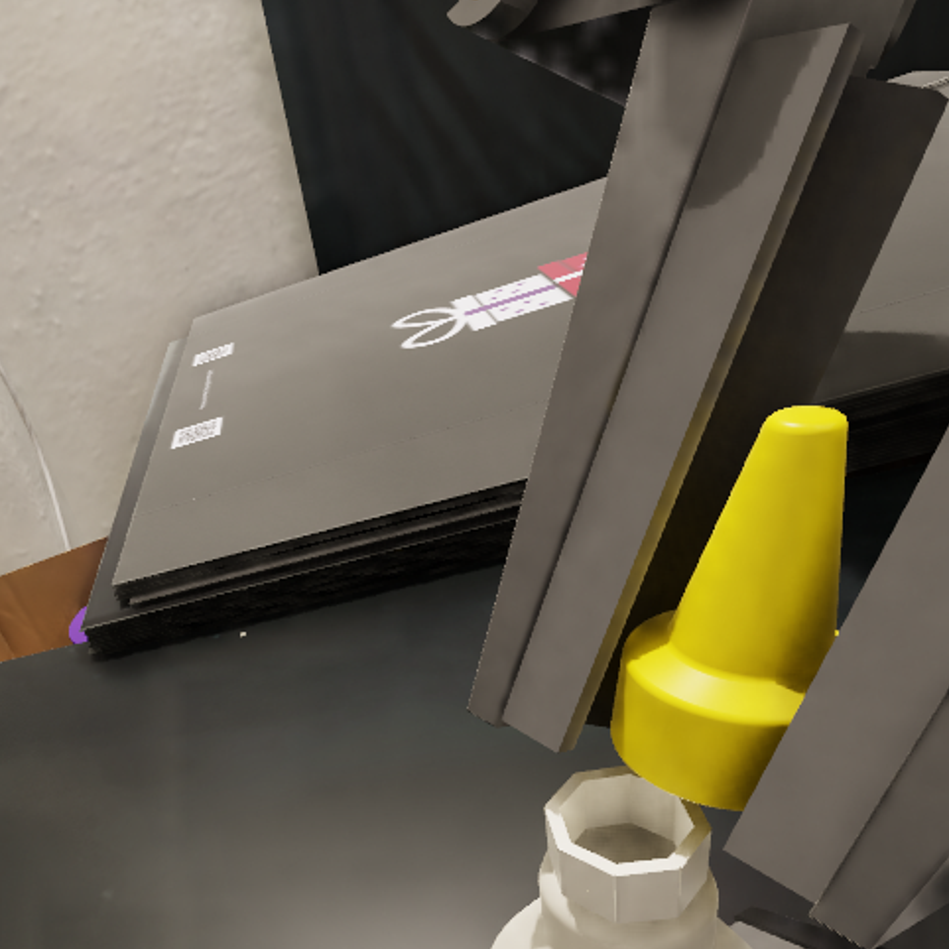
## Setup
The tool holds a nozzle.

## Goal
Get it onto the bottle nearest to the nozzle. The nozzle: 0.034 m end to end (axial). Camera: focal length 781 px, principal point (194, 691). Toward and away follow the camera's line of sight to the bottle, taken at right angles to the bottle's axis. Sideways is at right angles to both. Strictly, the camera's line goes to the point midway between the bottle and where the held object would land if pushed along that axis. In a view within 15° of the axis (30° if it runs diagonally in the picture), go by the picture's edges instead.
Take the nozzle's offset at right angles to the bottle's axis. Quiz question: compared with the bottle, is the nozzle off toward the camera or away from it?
Away from it
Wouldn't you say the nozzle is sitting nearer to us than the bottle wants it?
No
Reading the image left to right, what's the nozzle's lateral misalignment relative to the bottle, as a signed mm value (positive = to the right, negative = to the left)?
+8.1 mm
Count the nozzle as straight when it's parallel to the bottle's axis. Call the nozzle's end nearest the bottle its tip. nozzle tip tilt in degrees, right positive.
-6
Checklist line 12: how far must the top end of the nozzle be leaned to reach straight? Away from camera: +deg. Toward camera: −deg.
-5°
